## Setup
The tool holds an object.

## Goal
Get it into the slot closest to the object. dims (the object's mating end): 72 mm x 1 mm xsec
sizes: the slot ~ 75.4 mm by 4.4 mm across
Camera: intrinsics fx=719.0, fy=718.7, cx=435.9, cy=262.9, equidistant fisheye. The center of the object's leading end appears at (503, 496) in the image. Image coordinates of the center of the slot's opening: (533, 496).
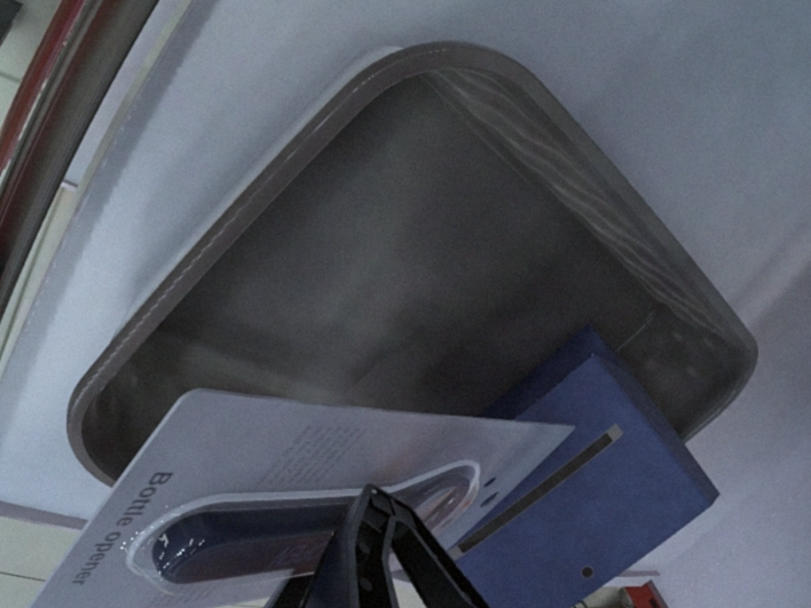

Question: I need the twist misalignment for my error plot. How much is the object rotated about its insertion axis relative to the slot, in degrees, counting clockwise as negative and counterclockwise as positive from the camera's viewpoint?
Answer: 5°
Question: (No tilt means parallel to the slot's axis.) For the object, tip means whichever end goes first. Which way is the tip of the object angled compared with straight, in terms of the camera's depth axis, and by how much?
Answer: Toward the camera, 4°
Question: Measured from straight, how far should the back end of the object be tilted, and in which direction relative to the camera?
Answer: 4°, toward the camera
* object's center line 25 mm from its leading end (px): (470, 502)
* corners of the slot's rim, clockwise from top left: (457, 545), (606, 432), (613, 441), (463, 554)
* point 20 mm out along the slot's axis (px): (516, 500)
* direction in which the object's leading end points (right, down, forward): [0.49, 0.22, 0.84]
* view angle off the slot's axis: 18 degrees
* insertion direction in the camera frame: [0.43, 0.24, 0.87]
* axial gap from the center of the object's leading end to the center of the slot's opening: 32.0 mm
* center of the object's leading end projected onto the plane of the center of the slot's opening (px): (531, 491)
